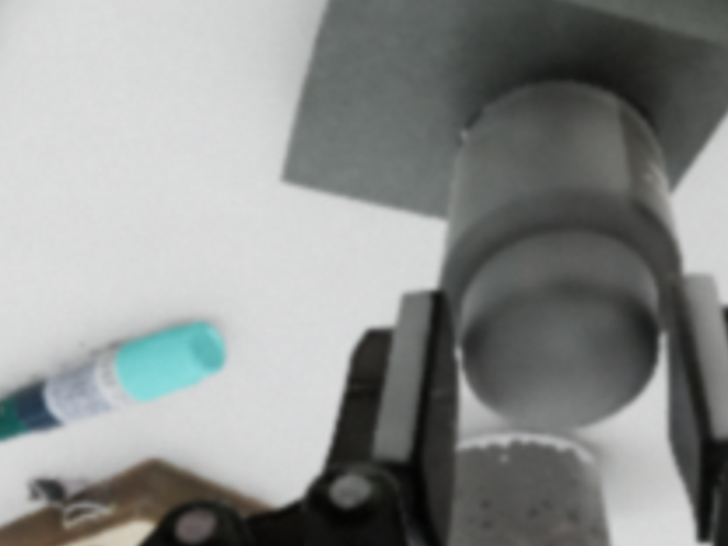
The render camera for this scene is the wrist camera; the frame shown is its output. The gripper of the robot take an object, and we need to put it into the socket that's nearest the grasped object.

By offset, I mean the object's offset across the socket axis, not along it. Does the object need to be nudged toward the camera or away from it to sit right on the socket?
Away from it

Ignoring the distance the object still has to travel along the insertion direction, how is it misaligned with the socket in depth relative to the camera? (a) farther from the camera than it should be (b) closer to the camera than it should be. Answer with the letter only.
b

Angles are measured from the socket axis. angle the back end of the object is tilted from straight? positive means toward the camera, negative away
+24°

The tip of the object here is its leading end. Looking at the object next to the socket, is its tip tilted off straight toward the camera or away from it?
Its tip is tilted off away from the camera.
